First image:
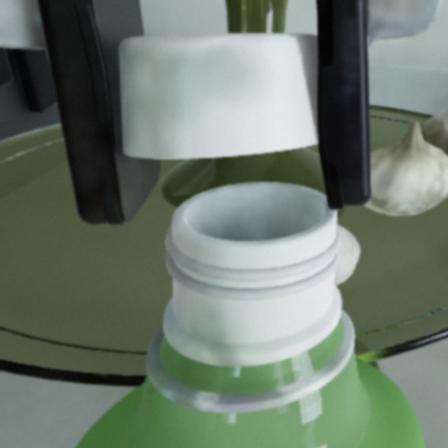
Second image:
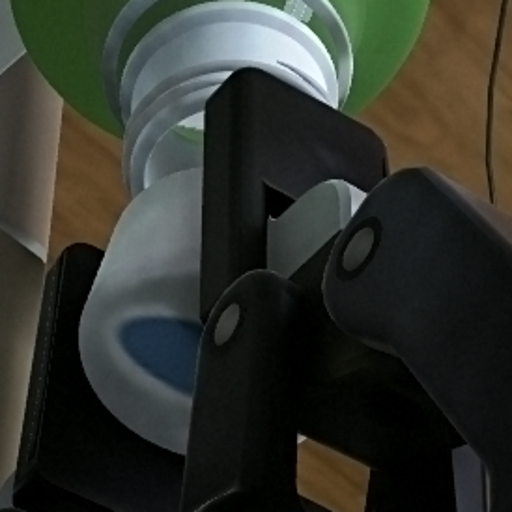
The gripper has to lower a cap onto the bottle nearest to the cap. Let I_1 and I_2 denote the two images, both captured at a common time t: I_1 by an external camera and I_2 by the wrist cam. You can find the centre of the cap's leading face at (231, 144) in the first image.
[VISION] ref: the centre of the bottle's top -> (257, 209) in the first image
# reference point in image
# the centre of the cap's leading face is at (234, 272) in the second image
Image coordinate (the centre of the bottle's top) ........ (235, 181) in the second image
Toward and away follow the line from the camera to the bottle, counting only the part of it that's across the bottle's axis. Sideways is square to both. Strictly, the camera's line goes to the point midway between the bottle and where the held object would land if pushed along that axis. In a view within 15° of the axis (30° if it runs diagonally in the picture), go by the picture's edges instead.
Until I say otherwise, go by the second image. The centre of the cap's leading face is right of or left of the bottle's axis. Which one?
left
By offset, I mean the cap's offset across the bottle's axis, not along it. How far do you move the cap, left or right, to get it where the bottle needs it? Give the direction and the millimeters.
0.7 mm right
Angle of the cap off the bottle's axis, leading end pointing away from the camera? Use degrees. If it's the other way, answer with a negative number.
4
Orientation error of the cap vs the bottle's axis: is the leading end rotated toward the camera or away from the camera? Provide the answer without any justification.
away
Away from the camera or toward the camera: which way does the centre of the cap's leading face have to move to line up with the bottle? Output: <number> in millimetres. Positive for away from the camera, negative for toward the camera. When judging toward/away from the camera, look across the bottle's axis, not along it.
-4.2
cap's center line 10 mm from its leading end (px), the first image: (228, 81)
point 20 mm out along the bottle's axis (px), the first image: (258, 93)
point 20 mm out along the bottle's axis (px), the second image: (241, 288)
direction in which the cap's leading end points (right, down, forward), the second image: [0.17, -0.50, 0.85]
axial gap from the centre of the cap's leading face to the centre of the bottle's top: 12.2 mm
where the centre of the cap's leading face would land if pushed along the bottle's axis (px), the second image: (231, 209)
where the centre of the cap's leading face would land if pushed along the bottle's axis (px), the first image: (232, 215)
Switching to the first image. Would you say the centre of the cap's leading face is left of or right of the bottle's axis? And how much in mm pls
left, 3.9 mm
